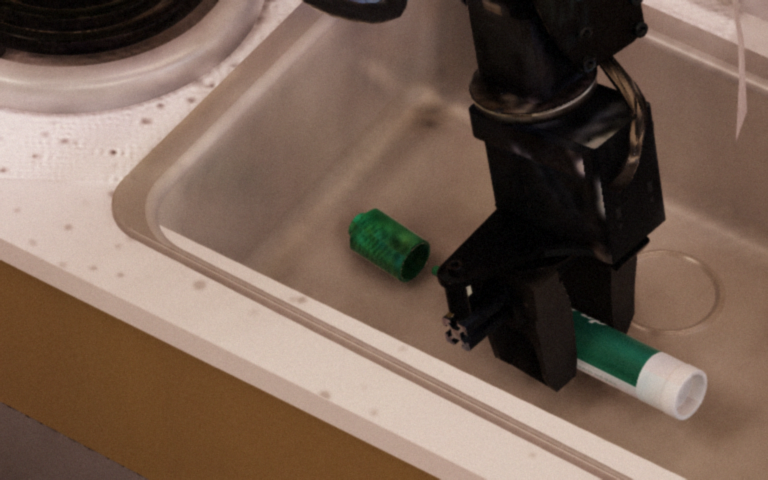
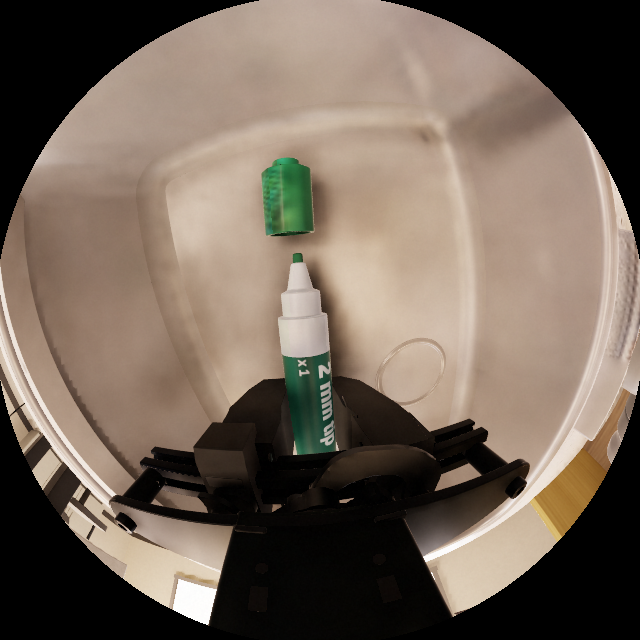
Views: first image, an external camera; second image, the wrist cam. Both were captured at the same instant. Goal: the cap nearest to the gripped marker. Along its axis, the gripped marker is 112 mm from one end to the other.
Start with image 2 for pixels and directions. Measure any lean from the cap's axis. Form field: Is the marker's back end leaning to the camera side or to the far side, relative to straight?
The back end leans 10° to the camera side.

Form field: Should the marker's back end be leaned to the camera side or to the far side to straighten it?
The back end should be leaned 10° to the far side.

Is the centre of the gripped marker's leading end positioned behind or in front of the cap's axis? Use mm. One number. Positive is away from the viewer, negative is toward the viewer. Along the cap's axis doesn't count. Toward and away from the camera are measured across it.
0

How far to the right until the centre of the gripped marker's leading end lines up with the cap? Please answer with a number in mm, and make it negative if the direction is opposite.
-2
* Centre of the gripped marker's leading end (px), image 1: [433, 269]
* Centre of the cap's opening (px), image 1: [415, 262]
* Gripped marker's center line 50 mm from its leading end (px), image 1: [544, 323]
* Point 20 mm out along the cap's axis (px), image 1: [458, 290]
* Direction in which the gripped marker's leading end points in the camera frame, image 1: [-0.73, -0.36, 0.58]
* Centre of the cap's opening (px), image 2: [290, 233]
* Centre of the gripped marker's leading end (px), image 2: [297, 253]
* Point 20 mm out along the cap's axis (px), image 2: [295, 289]
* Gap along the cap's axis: 7 mm
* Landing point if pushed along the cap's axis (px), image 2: [295, 233]
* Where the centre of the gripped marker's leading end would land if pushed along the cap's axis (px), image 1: [418, 259]

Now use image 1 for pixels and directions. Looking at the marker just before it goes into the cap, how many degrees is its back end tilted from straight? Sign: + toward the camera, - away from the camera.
+8°
